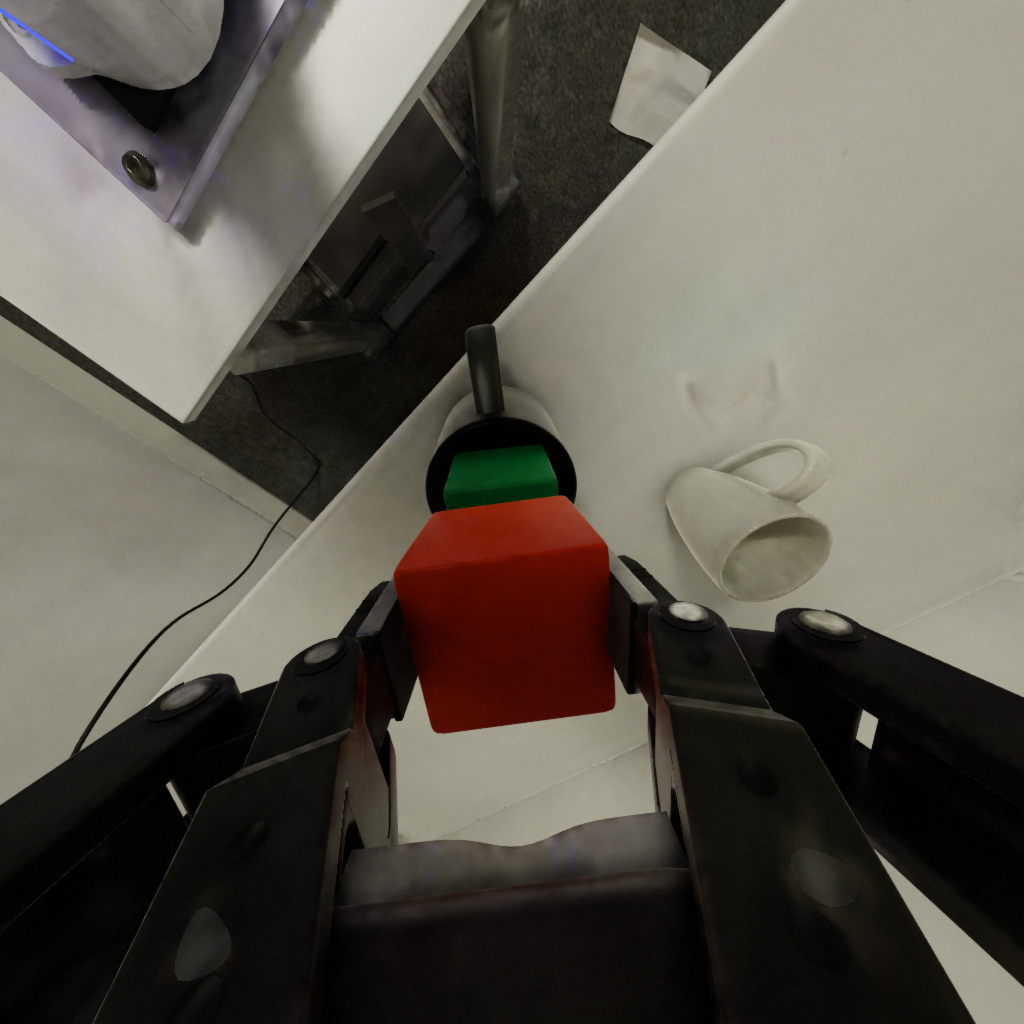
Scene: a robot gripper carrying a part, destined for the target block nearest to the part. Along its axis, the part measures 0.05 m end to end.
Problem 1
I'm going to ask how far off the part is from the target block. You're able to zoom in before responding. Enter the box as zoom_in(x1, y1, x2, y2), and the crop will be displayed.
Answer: zoom_in(270, 360, 640, 730)
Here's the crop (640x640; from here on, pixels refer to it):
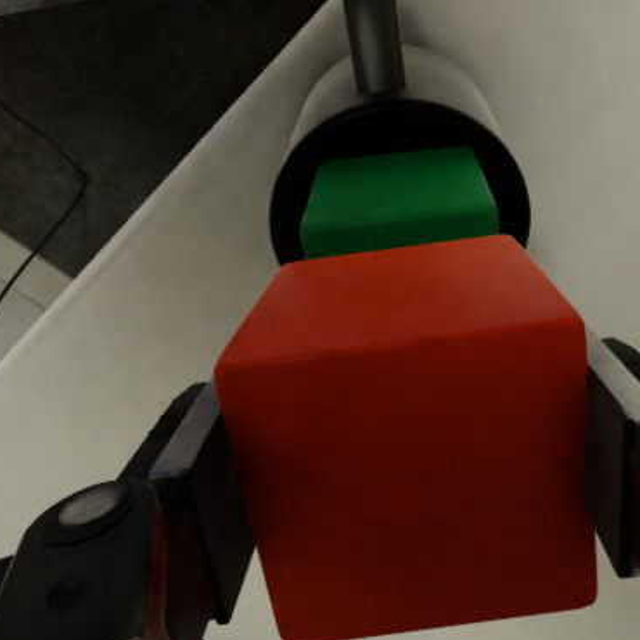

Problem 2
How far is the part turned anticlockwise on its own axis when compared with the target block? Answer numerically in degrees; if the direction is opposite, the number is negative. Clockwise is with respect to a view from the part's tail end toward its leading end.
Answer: +1

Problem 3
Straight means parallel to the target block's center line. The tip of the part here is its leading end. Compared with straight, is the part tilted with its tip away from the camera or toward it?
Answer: It's tilted with its tip away from the camera.

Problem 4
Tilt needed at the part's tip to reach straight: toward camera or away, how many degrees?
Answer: Toward, 14°

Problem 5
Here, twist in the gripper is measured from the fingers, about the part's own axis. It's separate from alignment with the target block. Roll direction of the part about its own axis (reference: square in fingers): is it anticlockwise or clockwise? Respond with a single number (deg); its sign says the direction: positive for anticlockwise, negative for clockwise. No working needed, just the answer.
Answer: +1

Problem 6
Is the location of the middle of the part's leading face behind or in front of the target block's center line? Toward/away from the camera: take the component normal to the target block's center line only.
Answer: in front

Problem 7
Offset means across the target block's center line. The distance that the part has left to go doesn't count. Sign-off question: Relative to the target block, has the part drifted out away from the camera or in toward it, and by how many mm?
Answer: In toward the camera, 3.2 mm

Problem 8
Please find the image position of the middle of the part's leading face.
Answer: (411, 349)

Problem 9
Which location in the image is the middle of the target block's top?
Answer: (408, 301)

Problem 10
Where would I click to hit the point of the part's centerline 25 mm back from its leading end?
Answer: (415, 408)

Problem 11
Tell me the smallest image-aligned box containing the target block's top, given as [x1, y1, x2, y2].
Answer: [297, 206, 503, 381]

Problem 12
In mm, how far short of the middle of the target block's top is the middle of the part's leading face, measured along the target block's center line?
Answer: 24.6 mm

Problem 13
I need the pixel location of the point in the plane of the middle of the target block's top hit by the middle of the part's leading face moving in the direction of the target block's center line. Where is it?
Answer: (407, 291)

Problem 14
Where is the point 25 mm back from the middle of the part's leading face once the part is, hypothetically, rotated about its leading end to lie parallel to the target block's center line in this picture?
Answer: (416, 433)
